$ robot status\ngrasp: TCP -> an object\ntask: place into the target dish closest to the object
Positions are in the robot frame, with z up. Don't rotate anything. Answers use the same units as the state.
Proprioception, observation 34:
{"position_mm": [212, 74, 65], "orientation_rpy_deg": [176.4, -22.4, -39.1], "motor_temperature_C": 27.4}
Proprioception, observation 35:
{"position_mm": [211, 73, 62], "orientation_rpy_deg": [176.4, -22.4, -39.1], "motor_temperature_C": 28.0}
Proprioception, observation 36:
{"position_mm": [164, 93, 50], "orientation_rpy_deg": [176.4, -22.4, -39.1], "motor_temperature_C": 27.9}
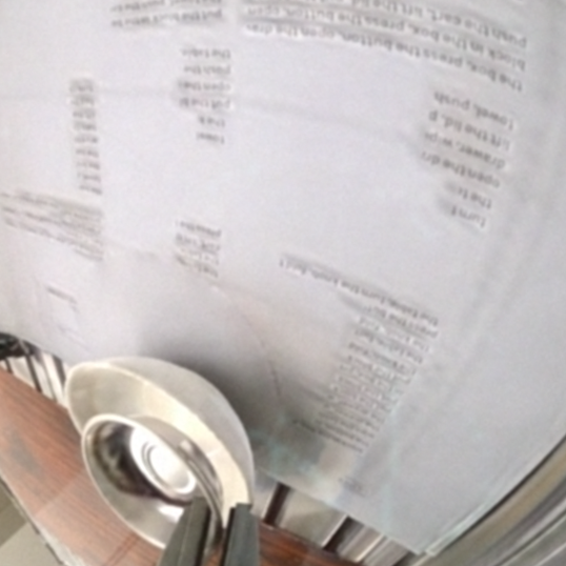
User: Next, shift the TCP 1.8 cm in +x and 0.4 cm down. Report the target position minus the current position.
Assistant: [18, 0, -4]

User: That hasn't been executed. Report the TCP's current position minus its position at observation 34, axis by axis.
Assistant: [-48, 19, -15]

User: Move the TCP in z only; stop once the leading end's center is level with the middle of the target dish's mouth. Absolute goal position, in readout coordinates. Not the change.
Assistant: [164, 93, 42]
